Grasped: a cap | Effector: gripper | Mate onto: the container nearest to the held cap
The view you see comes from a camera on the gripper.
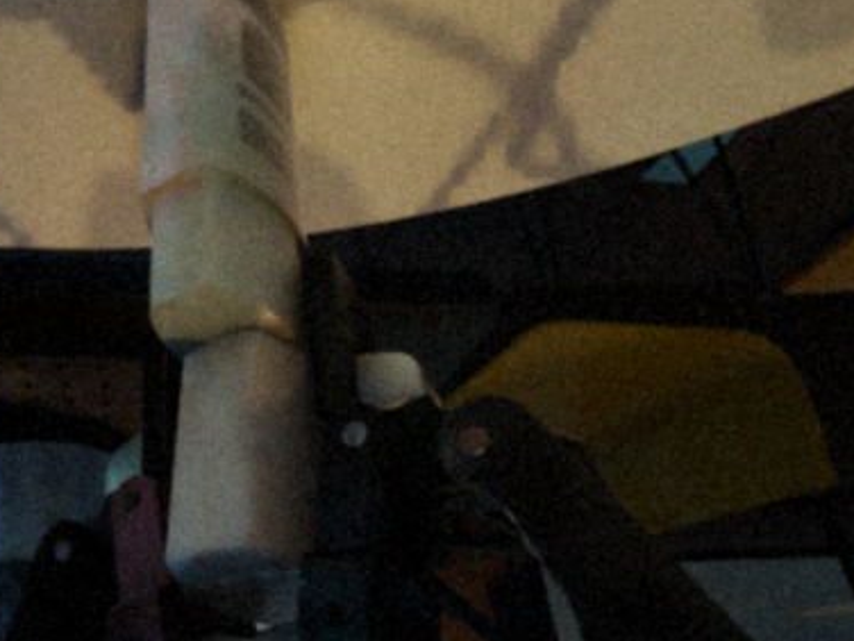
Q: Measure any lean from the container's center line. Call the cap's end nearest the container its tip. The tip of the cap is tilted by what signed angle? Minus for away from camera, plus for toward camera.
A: -7°
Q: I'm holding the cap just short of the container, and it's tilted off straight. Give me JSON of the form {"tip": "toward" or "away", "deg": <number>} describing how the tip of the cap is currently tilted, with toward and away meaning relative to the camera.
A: {"tip": "away", "deg": 7}
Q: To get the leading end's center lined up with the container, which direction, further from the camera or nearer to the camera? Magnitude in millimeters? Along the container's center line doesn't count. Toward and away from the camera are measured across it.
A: Nearer, 14.2 mm
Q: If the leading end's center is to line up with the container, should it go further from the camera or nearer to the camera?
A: Nearer
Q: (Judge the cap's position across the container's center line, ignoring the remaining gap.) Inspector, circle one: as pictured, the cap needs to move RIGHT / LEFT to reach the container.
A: Left
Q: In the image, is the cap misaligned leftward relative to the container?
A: No
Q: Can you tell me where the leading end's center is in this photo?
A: (272, 400)
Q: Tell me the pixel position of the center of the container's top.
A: (236, 346)
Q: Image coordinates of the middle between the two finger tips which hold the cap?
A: (252, 314)
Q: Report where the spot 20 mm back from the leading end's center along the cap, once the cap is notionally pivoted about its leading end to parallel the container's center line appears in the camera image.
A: (278, 487)
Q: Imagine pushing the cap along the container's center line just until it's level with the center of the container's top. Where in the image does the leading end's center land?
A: (270, 378)
